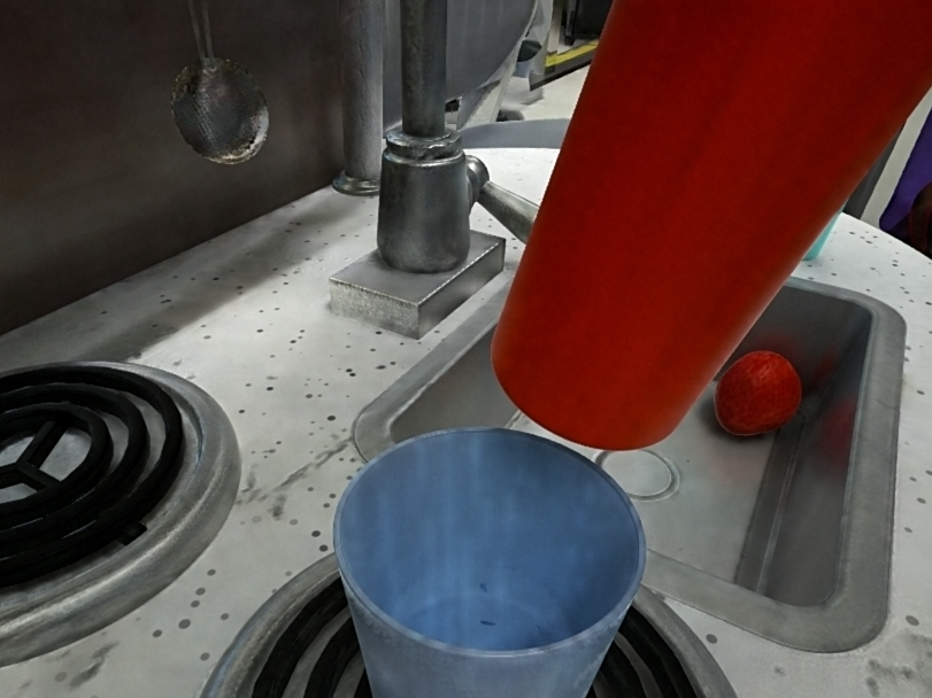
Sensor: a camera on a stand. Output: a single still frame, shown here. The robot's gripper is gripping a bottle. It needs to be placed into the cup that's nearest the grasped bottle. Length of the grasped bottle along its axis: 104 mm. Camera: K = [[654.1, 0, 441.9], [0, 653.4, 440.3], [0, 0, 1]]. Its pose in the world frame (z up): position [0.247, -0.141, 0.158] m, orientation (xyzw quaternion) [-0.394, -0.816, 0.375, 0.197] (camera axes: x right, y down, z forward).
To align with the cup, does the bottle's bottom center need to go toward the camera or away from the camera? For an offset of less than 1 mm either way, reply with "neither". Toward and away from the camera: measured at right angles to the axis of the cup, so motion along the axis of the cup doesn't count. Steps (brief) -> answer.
Bottom at [584, 377], cup at [488, 521]
Gap along the axis ≈ 14.2 mm
Pushed straight in, it lands at [571, 443]
Its miss has a component of 90.2 px away from the camera
Scale that way ≈ 4.01 px/mm
Offset = 90.2 / 4.01 = 22.5 mm
Answer: toward

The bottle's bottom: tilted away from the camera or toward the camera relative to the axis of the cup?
away

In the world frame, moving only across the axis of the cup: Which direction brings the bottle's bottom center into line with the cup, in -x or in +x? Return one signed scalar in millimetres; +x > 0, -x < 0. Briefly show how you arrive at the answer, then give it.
Move right ≈ -11.6 mm, along [-0.43, 0.90, 0.00]
Move away from the camera ≈ -22.5 mm, along [-0.90, -0.43, 0.00]
x: -11.6 × -0.43 + -22.5 × -0.9 = 25.2 mm
Answer: +25.2

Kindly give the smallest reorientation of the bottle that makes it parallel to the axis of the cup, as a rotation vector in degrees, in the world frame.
[14, 0, 0]

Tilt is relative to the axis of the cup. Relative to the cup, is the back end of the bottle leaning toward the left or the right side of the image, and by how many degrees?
Toward the right side, 13 degrees

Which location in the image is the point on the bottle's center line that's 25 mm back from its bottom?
[652, 249]

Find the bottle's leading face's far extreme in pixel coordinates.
[592, 320]

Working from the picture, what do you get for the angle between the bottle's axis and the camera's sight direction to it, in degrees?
52

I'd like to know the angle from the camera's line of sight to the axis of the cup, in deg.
43

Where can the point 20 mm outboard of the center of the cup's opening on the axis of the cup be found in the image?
[498, 421]

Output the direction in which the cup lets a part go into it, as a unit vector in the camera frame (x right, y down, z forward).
[-0.03, 0.77, 0.64]

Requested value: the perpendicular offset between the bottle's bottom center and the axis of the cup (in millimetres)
25.3

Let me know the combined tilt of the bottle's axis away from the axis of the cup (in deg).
14
